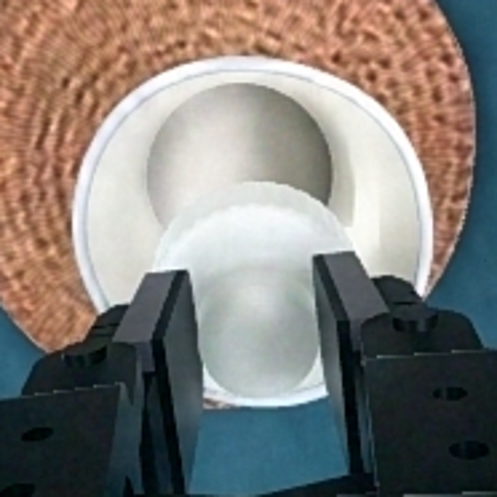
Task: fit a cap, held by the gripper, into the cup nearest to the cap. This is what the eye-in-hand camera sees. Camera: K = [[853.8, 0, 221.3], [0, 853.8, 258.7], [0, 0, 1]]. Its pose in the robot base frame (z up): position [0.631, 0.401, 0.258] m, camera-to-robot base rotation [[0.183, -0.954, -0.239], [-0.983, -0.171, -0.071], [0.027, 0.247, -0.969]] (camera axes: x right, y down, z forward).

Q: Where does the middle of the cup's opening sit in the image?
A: (252, 241)
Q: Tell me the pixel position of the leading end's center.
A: (255, 278)
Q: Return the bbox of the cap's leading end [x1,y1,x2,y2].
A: [153, 180, 357, 368]
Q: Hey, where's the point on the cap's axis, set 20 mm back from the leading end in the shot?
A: (257, 325)
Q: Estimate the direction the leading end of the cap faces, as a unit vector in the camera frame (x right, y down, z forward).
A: [0.01, -0.37, 0.93]
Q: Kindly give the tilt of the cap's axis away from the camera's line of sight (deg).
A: 23°
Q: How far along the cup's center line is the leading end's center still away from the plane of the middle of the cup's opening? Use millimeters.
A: Unclear when looking along the axis: about 0 to 16 mm. A side view would settle it.
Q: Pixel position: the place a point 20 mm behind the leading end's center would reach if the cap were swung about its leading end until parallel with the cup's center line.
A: (262, 311)
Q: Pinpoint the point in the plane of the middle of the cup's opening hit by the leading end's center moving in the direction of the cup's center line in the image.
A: (251, 263)
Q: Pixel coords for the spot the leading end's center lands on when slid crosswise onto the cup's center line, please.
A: (256, 255)
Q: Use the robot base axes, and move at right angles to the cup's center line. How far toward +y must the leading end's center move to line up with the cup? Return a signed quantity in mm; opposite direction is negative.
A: 0.7
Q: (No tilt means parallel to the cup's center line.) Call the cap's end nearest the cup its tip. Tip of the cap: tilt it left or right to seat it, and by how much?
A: Left by 2°
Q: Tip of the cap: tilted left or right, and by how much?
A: Right by 2°
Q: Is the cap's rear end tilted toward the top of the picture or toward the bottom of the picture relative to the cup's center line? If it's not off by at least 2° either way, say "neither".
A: Down
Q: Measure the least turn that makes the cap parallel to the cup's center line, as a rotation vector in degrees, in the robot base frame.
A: [1, 7, 0]
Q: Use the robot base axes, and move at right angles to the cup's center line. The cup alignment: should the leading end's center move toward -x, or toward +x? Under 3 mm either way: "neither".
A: +x
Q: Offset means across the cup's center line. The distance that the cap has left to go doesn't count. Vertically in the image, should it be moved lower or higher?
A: Higher
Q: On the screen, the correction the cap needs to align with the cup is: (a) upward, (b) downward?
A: (a) upward
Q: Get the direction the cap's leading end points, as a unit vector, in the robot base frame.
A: [0.13, -0.02, -0.99]
